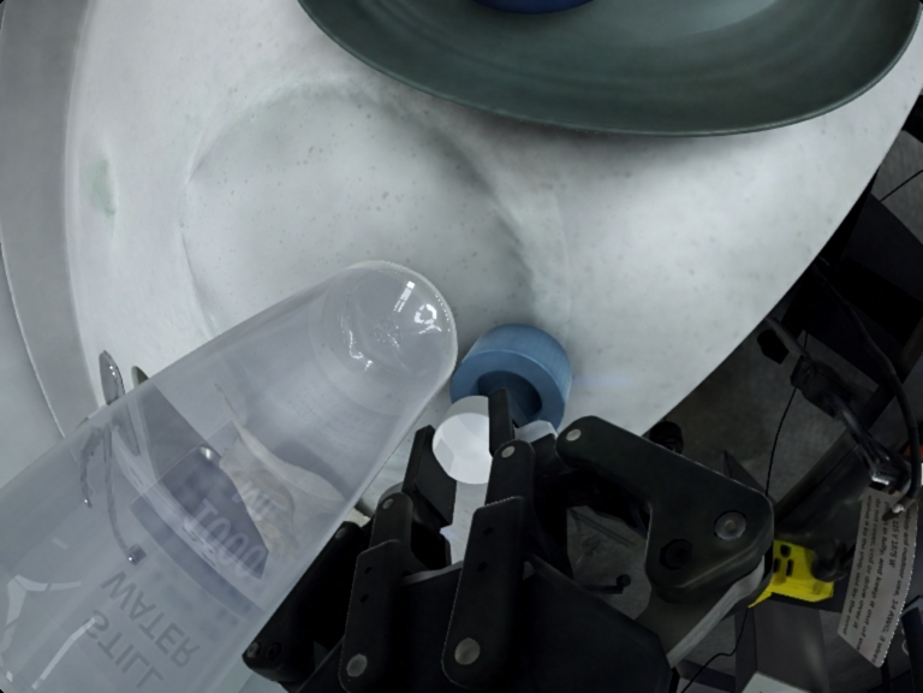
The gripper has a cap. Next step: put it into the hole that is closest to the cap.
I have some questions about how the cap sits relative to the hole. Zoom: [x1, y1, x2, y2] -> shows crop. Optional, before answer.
[400, 320, 570, 490]
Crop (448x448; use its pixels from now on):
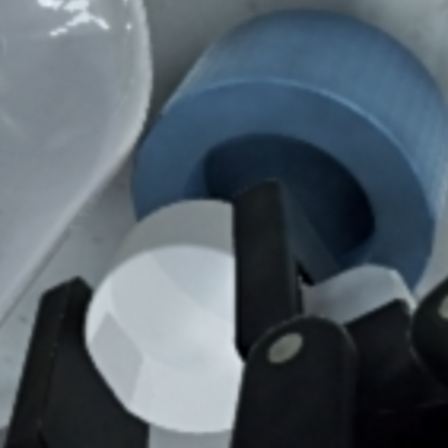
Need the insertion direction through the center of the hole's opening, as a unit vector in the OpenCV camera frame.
[0.35, -0.44, 0.83]
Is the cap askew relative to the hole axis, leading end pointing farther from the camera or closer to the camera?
farther
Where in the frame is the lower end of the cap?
x=206, y=291
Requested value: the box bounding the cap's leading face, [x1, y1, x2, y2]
[110, 199, 303, 376]
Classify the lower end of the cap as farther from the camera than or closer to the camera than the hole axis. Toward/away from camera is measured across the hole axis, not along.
farther
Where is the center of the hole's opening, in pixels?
x=276, y=220
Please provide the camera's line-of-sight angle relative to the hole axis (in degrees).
37.6
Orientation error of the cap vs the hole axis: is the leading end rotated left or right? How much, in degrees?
4.8° left
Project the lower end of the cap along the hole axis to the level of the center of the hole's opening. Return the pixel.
x=224, y=255
